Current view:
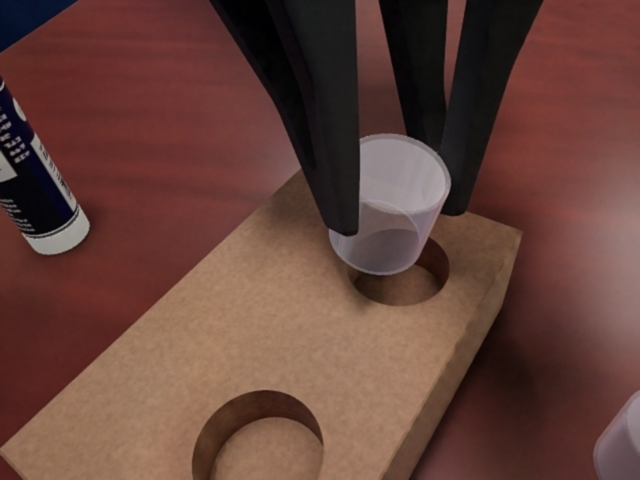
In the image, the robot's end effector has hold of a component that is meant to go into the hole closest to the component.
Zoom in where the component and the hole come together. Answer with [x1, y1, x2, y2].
[230, 120, 510, 400]
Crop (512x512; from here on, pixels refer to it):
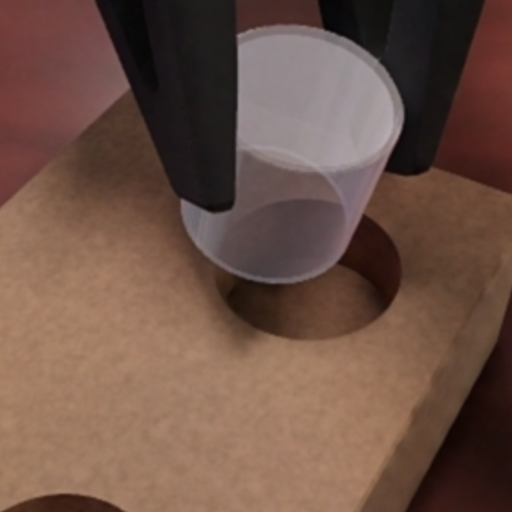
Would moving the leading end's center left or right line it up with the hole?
Right
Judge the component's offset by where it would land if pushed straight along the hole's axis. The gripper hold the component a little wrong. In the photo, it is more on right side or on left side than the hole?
Left side
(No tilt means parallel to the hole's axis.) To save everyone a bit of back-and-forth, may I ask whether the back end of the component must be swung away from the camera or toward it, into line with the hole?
Away
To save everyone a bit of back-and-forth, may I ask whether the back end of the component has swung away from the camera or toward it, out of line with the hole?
Toward
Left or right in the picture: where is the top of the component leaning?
Right
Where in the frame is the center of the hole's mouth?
(306, 264)
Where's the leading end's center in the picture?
(266, 210)
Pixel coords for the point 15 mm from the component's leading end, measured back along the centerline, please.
(288, 143)
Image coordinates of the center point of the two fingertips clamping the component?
(302, 189)
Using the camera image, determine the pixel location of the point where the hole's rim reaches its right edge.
(401, 265)
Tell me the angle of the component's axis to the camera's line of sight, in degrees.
38
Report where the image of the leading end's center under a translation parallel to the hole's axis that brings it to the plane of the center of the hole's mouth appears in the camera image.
(267, 264)
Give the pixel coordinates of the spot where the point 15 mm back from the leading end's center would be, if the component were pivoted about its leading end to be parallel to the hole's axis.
(265, 131)
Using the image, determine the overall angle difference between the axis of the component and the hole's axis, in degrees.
14
